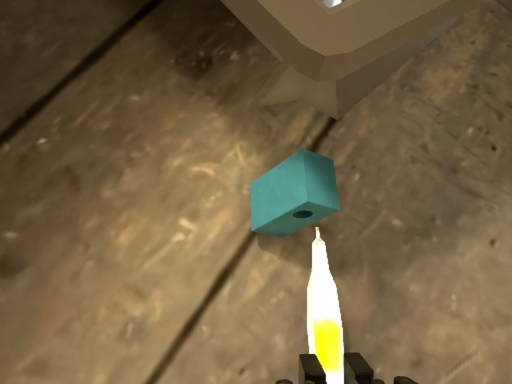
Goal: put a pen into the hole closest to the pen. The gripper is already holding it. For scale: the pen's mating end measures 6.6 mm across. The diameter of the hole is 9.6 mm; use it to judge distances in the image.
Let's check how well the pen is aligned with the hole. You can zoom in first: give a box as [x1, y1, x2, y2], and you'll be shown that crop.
[250, 190, 360, 300]
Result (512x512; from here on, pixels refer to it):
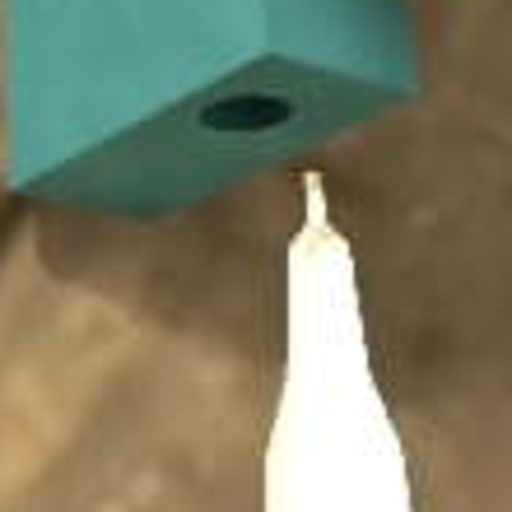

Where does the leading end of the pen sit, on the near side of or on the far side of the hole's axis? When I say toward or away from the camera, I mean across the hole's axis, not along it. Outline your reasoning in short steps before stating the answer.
Leading end at (312, 174), hole at (245, 113)
Gap along the axis ≈ 5.6 mm
Pushed straight in, it lands at (308, 124)
Its miss has a component of 15.3 px to the far side
Scale that way ≈ 3.65 px/mm
Offset = 15.3 / 3.65 = 4.2 mm
=> far side

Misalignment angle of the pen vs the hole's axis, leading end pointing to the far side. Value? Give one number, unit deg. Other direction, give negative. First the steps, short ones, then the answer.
If it were straight, the pen would be seen about 69° from end-on
It's seen about 75° from end-on
Its rear end leans 75 - 69 = 6° to the far side, so its leading end points to the near side
=> -6

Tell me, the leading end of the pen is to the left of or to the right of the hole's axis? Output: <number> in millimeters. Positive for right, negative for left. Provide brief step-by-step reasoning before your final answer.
Leading end at (312, 174), hole at (245, 113)
Gap along the axis ≈ 5.6 mm
Pushed straight in, it lands at (308, 124)
Its miss has a component of 61.3 px right
Scale that way ≈ 9.63 px/mm
Offset = 61.3 / 9.63 = 6.4 mm
=> 6.4
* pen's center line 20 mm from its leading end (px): (327, 366)
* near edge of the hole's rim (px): (243, 95)
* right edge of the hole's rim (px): (292, 110)
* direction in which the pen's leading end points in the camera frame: [-0.03, -0.94, 0.33]
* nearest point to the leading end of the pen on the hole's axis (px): (249, 164)
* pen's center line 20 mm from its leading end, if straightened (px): (331, 361)
